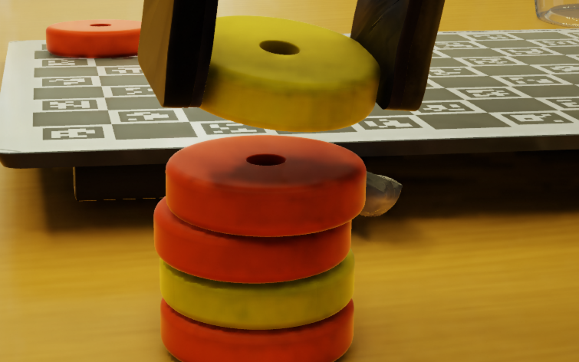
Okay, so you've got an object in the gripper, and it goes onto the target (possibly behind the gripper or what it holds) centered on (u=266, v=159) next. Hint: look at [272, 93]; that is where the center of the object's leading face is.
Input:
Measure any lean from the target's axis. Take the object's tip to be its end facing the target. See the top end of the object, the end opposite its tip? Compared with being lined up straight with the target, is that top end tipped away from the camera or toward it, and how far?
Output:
Toward the camera, 7 degrees.
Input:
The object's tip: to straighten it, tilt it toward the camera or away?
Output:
Toward, by 7°.
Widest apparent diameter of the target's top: 196 px
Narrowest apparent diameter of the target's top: 58 px
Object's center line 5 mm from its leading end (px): [276, 68]
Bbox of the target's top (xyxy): [167, 132, 363, 190]
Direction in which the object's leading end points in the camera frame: [-0.14, 0.90, 0.41]
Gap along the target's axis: 13 mm
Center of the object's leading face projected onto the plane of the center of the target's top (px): [271, 161]
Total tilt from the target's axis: 10°
